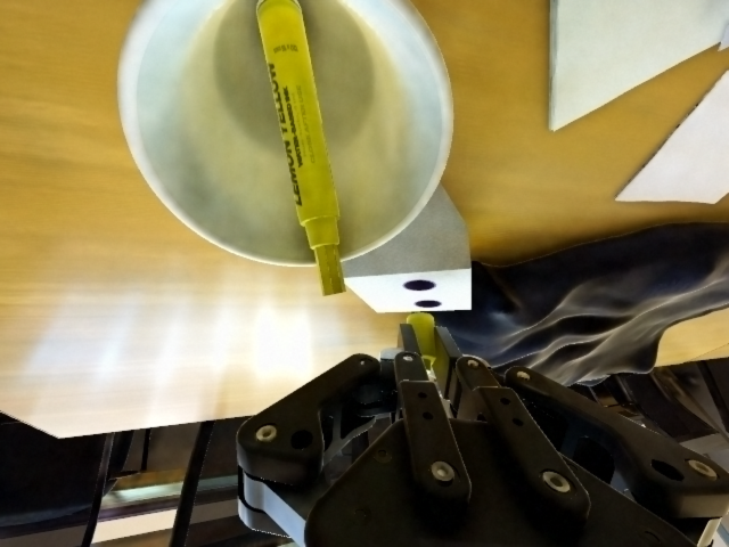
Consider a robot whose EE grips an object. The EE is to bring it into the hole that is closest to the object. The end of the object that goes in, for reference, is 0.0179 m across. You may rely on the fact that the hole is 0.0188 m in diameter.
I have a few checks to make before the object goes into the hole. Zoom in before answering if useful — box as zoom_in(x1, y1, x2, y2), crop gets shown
zoom_in(360, 240, 490, 370)
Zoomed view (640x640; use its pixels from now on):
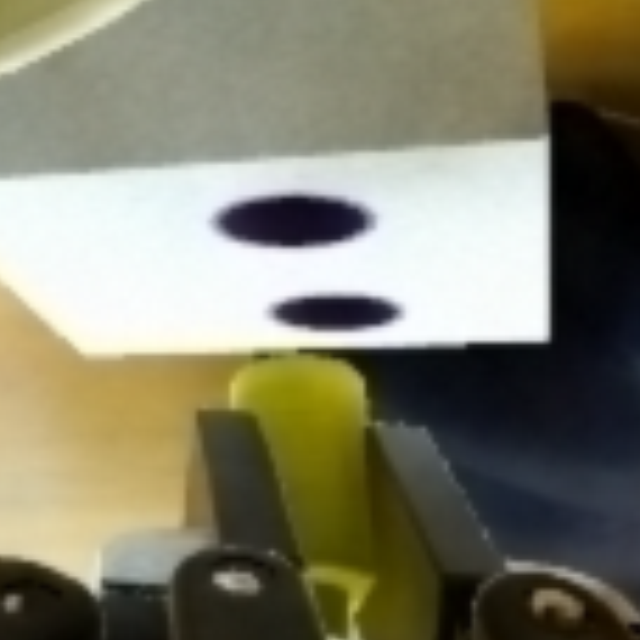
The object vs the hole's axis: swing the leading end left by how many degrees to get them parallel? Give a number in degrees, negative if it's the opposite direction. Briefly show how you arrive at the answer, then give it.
Leading end at (297, 385)
20 mm back along its center line: (302, 543)
If it were straight, that would be at (300, 554)
The difference has a component of 2.3 px right
At about 8.82 px/mm, that's 2.3 / 8.82 = 0.3 mm
Its rear end leans asin(0.3 / 20) = 1° that way, so its leading end points left
Final answer: -1
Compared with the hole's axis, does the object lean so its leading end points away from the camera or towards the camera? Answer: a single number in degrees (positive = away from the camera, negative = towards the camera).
14
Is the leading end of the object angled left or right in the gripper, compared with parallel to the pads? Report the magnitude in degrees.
Right, 1°
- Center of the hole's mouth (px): (292, 222)
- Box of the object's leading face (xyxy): [232, 354, 364, 415]
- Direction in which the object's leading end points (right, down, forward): [0.08, -0.80, 0.59]
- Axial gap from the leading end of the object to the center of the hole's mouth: 21.8 mm
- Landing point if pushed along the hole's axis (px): (294, 218)
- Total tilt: 14°
